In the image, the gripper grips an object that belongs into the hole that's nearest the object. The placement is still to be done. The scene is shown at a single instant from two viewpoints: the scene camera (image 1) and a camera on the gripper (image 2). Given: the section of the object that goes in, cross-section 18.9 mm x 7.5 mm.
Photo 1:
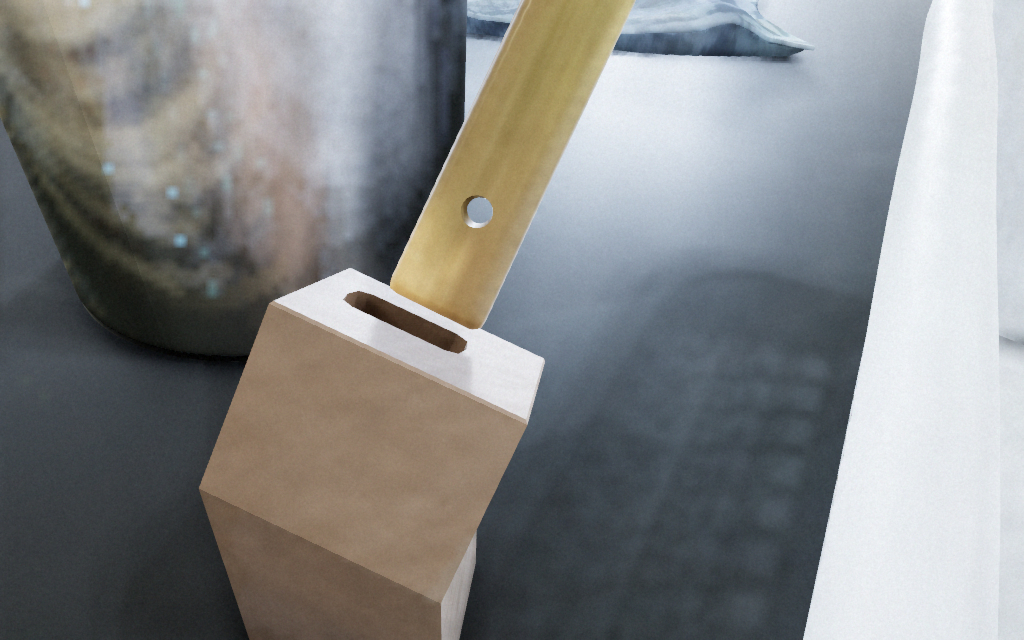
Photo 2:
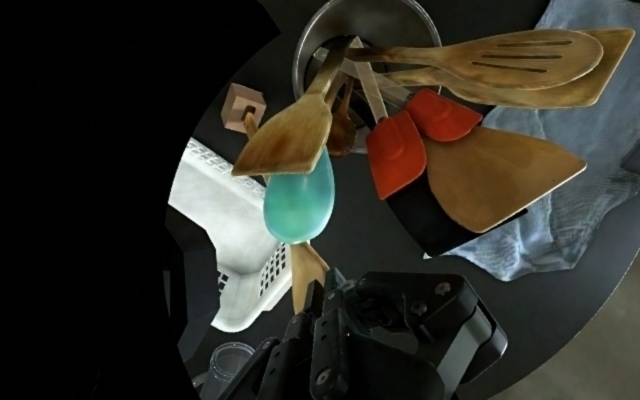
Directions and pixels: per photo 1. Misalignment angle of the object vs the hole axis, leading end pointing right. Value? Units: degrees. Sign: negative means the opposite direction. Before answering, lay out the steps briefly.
Leading end at [433, 310]
50 mm back along its center line: [554, 49]
If it were straight, that would be at [548, 46]
The difference has a component of 6.9 px right
At about 5.97 px/mm, that's 6.9 / 5.97 = 1.2 mm
Its tail end leans asin(1.2 / 50) = 1° that way, so its leading end points left
So: -1
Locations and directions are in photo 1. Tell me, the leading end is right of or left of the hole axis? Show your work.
Leading end at [433, 310], hole at [407, 321]
Gap along the axis ≈ 4.2 mm
Pushed straight in, it lands at [424, 330]
Its miss has a component of 19.8 px right
Scale that way ≈ 5.45 px/mm
Offset = 19.8 / 5.45 = 3.6 mm
So: Right
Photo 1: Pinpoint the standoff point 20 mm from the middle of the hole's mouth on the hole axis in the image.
[449, 222]
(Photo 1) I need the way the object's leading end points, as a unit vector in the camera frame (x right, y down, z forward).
[-0.43, 0.88, 0.22]
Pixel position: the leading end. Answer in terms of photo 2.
[247, 118]
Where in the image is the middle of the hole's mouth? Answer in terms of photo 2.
[248, 114]
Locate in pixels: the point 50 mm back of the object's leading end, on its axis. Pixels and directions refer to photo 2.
[256, 141]
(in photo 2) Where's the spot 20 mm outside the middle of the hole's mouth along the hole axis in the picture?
[251, 122]
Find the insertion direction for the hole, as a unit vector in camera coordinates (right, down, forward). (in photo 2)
[-0.36, -0.68, 0.64]
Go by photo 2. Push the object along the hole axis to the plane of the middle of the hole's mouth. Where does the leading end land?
[246, 116]
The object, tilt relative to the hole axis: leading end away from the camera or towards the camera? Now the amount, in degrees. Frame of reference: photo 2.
Towards, 1 deg
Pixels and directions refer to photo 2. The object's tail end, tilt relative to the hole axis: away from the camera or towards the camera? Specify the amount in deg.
Away, 1 deg
